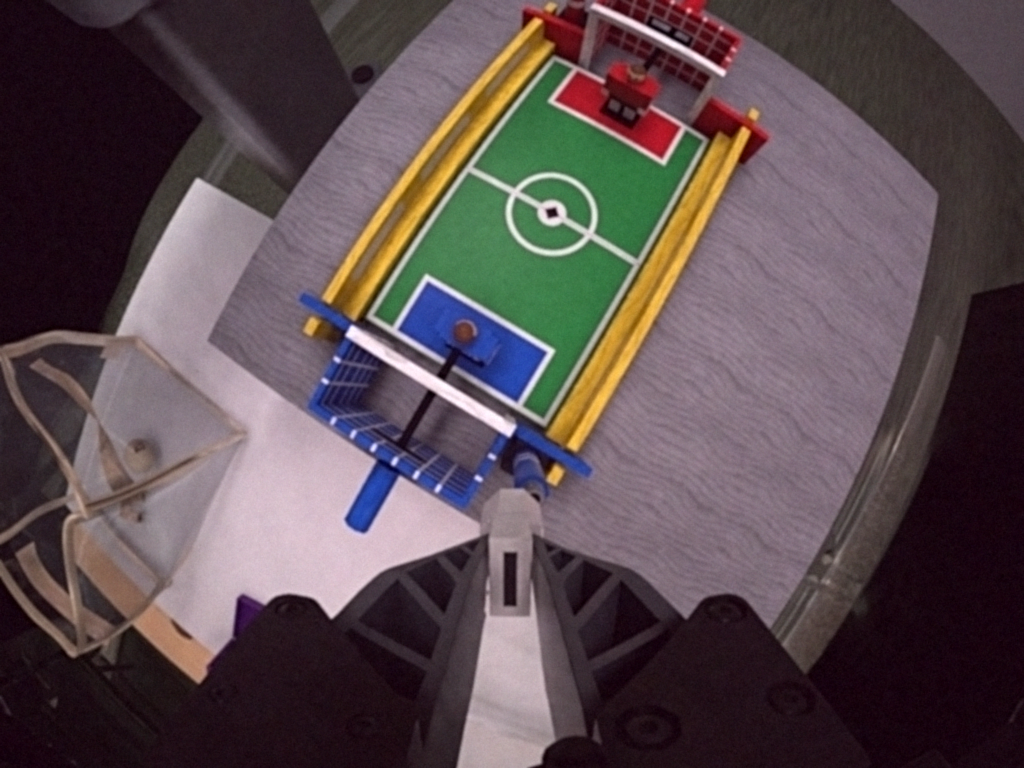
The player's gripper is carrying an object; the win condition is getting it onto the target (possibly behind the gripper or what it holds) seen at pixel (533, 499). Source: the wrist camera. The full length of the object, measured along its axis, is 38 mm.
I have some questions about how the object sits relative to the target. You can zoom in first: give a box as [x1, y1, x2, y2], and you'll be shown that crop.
[470, 470, 570, 570]
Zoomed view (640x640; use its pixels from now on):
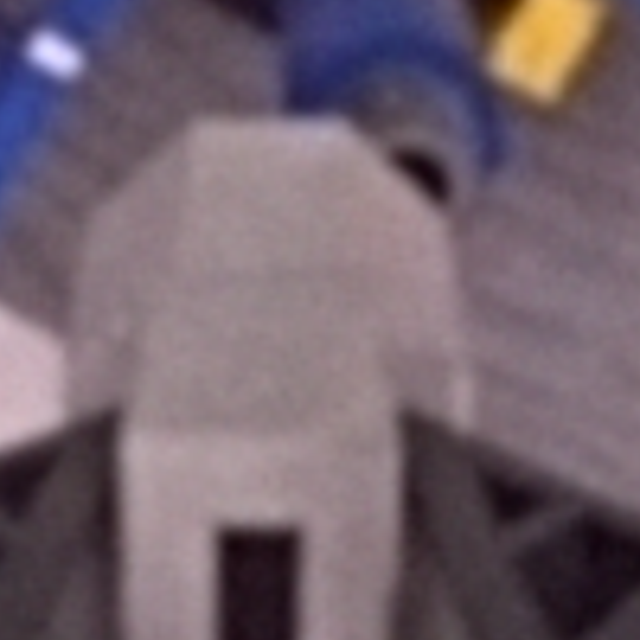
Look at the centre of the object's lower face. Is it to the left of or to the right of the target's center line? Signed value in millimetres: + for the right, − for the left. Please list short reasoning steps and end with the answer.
Leading end at (267, 284), target at (408, 189)
Gap along the axis ≈ 19.1 mm
Pushed straight on, it lands at (266, 191)
Its miss has a component of 142.0 px to the left
Scale that way ≈ 19.38 px/mm
Offset = 142.0 / 19.38 = 7.3 mm
=> -7.3
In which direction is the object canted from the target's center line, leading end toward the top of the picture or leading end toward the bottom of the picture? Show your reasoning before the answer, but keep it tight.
Leading end at (267, 284)
30 mm back along its center line: (260, 594)
If it were straight, that would be at (269, 493)
The difference has a component of 103.9 px toward the bottom of the picture
At about 25.83 px/mm, that's 103.9 / 25.83 = 4.0 mm
Its back end leans asin(4.0 / 30) = 8° that way, so its leading end points toward the top of the picture
=> Up
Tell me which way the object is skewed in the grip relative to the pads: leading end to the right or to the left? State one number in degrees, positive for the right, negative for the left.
0
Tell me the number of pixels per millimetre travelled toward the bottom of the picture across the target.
18.7
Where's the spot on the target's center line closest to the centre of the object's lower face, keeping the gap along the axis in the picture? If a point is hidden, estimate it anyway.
(429, 281)
